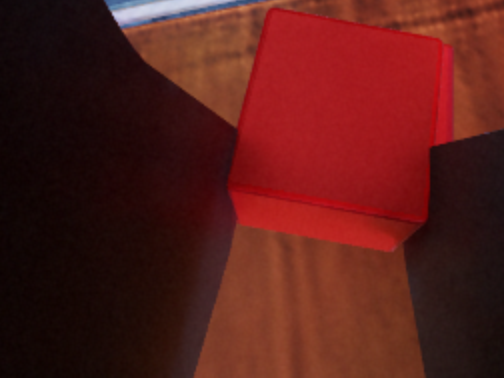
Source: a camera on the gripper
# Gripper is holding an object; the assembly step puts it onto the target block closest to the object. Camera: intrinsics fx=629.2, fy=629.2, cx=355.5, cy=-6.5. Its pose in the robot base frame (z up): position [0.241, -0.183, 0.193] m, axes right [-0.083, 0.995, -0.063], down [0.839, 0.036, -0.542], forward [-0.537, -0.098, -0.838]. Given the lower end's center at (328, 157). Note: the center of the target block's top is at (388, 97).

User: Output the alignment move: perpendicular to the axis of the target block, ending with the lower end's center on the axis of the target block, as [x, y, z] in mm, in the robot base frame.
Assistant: [-19.1, 10.1, 0.0]

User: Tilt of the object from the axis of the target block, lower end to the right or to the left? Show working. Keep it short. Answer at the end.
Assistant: Lower end at (328, 157)
20 mm back along its center line: (336, 124)
If it were straight, that would be at (316, 118)
The difference has a component of 19.5 px to the right
At about 6.12 px/mm, that's 19.5 / 6.12 = 3.2 mm
Its top leans asin(3.2 / 20) = 9° that way, so its lower end points to the left
So: left

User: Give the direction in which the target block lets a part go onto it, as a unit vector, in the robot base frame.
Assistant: [0.00, 0.00, -1.00]

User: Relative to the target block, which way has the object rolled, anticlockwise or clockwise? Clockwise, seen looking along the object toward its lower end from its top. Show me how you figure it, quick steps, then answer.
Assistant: Across its lower end, its midline runs from (252, 143) to (404, 171)
Matched to the target block, that would run from (251, 149) to (404, 166)
So it's rolled about 4° clockwise
So: clockwise

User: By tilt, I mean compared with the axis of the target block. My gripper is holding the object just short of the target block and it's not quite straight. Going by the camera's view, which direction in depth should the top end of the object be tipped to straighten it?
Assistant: Away from the camera

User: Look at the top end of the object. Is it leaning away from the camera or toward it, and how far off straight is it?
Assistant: Toward the camera, 5 degrees

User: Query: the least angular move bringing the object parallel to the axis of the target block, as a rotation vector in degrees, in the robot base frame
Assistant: [10, -2, 0]

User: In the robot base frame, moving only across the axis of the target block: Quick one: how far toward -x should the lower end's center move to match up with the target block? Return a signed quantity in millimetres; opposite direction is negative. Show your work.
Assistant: Move to the right ≈ 14.0 mm, along [-0.22, 0.97, 0.00]
Move further from the camera ≈ 16.3 mm, along [-0.97, -0.22, 0.00]
x: 14.0 × -0.22 + 16.3 × -0.97 = -18.9 mm
So: 18.9

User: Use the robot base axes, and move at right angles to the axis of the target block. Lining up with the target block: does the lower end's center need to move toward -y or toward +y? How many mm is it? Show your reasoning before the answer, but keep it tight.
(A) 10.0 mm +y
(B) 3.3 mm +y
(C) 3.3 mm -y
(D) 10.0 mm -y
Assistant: Move to the right ≈ 14.0 mm, along [-0.22, 0.97, 0.00]
Move further from the camera ≈ 16.3 mm, along [-0.97, -0.22, 0.00]
y: 14.0 × 0.97 + 16.3 × -0.22 = 10.0 mm
So: A

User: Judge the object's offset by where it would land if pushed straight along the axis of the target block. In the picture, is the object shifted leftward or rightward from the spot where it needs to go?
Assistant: It's shifted leftward.

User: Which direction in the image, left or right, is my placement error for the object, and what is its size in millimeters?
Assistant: Left, 14.0 mm

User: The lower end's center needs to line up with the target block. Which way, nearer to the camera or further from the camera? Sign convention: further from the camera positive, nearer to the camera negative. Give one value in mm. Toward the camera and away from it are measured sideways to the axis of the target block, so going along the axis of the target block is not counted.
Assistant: 16.3

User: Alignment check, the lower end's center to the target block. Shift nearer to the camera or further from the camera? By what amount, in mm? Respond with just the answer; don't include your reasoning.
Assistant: further, 16.3 mm

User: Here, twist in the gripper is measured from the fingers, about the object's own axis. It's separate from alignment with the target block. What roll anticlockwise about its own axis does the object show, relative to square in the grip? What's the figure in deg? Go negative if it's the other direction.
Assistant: -5
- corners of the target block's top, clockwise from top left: (330, 37), (454, 42), (454, 166), (315, 158)
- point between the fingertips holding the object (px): (319, 168)
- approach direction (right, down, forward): [0.06, 0.54, 0.84]
